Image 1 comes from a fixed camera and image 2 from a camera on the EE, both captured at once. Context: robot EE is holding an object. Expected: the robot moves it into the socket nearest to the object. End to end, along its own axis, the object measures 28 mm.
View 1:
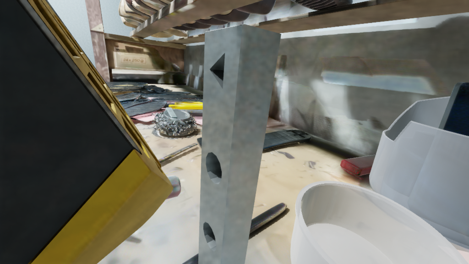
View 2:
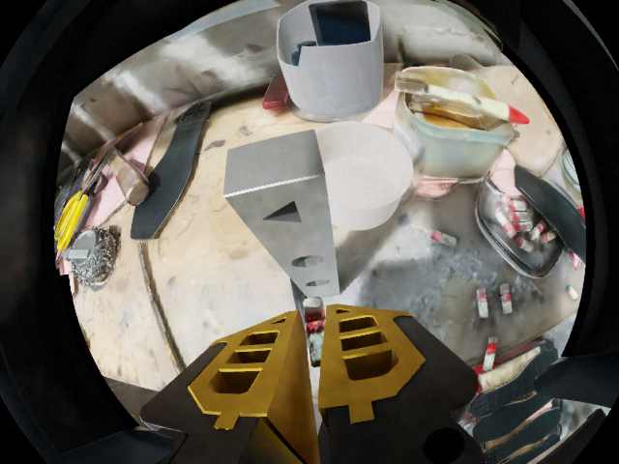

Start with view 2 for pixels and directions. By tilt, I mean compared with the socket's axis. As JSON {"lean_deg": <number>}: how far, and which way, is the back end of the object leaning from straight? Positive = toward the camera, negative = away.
{"lean_deg": 5}
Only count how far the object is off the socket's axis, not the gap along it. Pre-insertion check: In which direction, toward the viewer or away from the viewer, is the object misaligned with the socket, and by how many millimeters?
Away from the viewer, 3.8 mm
